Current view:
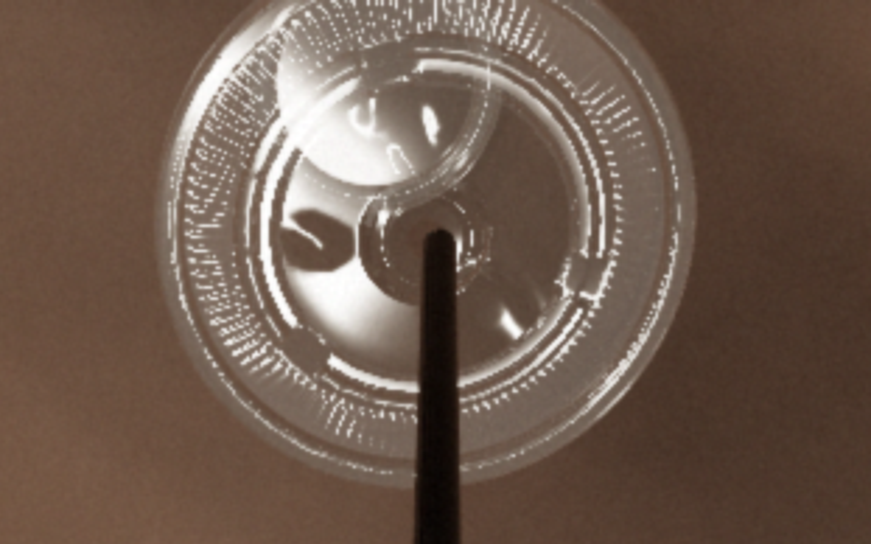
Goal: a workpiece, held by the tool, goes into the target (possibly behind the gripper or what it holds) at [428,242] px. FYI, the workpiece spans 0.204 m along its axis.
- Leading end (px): (439, 245)
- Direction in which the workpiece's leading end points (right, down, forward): [0.04, -0.57, 0.82]
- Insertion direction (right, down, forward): [-0.06, -0.51, 0.86]
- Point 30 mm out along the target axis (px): (444, 293)
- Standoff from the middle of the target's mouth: 26.3 mm
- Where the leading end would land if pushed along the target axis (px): (424, 203)
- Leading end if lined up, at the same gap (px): (442, 286)
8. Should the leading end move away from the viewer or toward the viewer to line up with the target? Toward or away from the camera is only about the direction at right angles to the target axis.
Away
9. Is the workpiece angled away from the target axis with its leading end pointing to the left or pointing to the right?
Right
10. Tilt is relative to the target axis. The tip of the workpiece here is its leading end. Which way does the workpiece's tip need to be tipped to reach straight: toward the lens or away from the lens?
Away from the lens, by 1.5°.
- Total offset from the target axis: 7.2 mm
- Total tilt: 6.9°
